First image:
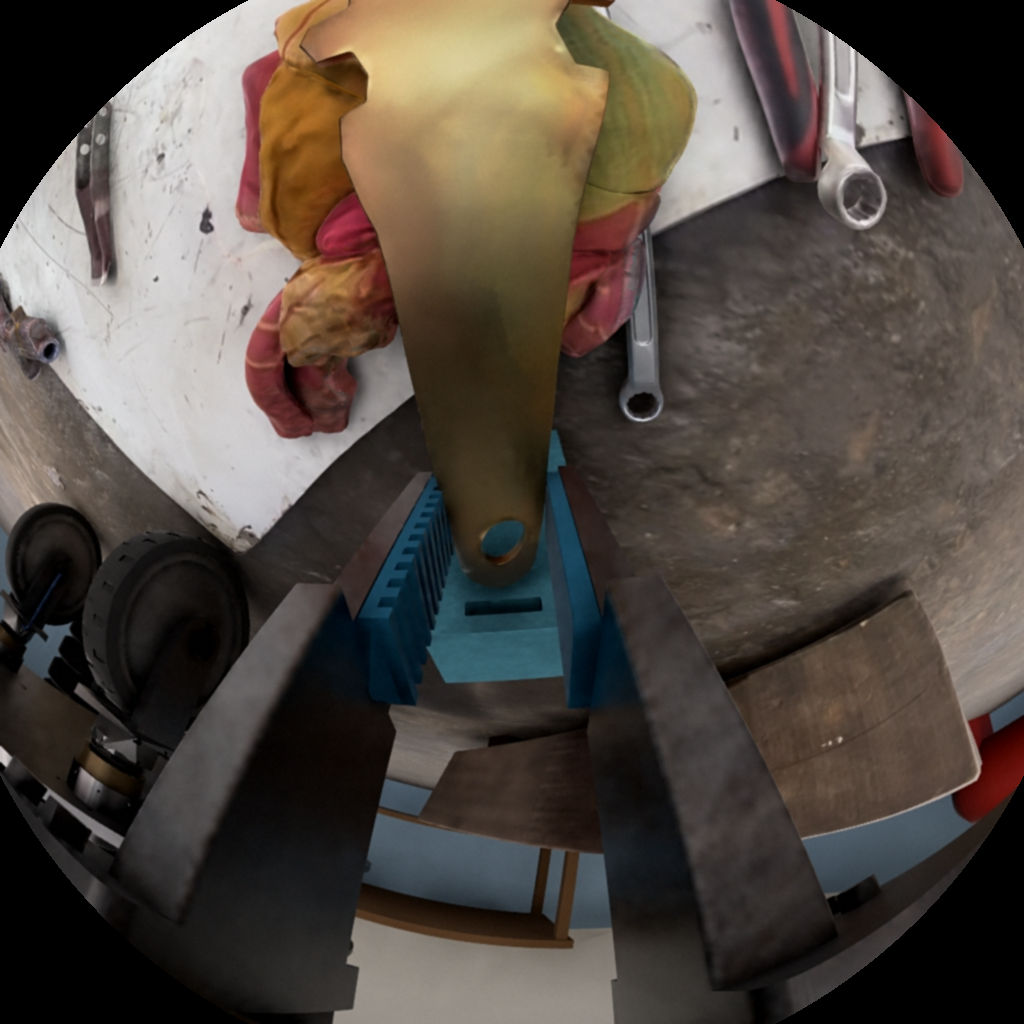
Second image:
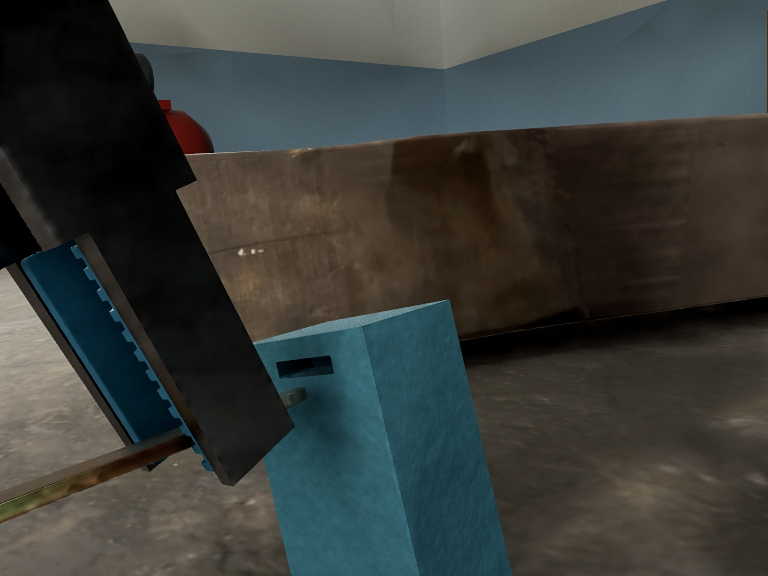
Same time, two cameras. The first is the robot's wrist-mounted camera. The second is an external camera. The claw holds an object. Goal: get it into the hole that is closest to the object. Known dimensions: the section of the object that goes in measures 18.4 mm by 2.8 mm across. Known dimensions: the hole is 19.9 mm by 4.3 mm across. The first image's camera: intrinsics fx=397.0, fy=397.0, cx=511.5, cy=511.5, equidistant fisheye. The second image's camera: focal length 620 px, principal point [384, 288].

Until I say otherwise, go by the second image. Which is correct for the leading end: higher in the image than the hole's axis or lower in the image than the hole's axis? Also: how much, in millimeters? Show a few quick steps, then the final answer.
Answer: Leading end at [301, 392], hole at [303, 367]
Gap along the axis ≈ 2.6 mm
Pushed straight in, it lands at [309, 389]
Its miss has a component of 22.5 px down in the image
Scale that way ≈ 4.27 px/mm
Offset = 22.5 / 4.27 = 5.3 mm
Answer: lower, 5.3 mm
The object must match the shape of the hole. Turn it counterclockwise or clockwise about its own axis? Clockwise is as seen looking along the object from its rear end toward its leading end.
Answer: clockwise
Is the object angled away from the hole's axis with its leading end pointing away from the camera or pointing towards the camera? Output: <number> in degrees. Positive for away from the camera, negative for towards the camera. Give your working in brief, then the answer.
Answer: Leading end at [301, 392]
50 mm back along its center line: [82, 475]
If it were straight, that would be at [84, 475]
The difference has a component of 1.7 px away from the camera
At about 2.21 px/mm, that's 1.7 / 2.21 = 0.8 mm
Its rear end leans asin(0.8 / 50) = 1° that way, so its leading end points towards the camera
Answer: -1
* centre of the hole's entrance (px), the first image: [503, 606]
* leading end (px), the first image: [500, 584]
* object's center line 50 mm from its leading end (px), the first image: [483, 414]
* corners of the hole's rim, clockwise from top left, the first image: [465, 601], [541, 596], [542, 610], [464, 616]
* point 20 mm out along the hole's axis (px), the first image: [496, 558]
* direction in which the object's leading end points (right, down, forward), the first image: [0.04, 0.71, 0.70]
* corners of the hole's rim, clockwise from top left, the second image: [275, 362], [330, 355], [334, 373], [279, 379]
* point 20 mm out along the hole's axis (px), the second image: [233, 391]
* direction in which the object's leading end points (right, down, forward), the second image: [0.66, -0.16, 0.74]
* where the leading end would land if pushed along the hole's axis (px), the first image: [500, 589]
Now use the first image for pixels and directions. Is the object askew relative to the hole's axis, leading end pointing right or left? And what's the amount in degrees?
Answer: left, 1°
